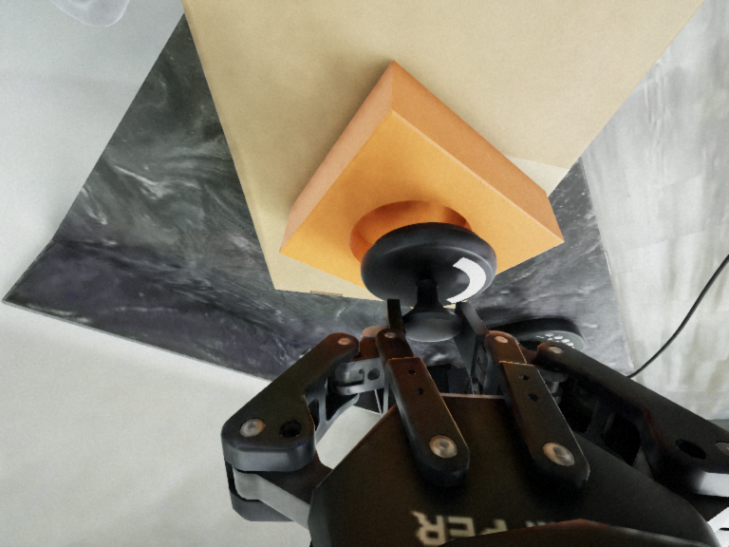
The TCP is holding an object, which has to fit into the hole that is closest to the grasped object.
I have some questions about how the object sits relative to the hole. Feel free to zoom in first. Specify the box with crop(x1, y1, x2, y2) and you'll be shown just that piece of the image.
crop(290, 90, 570, 370)
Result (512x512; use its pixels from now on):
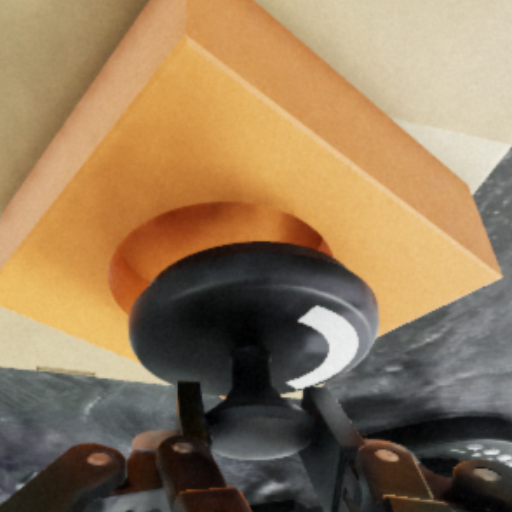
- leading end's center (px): (247, 308)
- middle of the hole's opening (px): (218, 284)
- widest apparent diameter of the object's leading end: 216 px
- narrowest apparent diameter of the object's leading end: 115 px
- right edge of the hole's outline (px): (334, 279)
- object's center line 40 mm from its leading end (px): (254, 426)
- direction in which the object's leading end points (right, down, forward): [0.05, -0.86, 0.50]
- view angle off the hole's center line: 51°
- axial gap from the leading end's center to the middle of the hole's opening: 15 mm
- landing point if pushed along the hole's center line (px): (245, 273)
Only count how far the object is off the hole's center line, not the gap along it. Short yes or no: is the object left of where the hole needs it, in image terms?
No
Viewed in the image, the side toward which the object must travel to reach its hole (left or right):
Left
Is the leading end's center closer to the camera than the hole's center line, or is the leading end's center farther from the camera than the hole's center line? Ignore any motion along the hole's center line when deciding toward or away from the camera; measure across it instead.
closer
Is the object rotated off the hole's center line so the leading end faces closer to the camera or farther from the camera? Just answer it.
closer
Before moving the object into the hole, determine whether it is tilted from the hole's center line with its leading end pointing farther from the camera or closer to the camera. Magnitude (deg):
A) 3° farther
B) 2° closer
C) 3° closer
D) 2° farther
C
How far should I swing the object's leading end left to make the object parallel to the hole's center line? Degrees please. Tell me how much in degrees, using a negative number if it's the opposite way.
-1
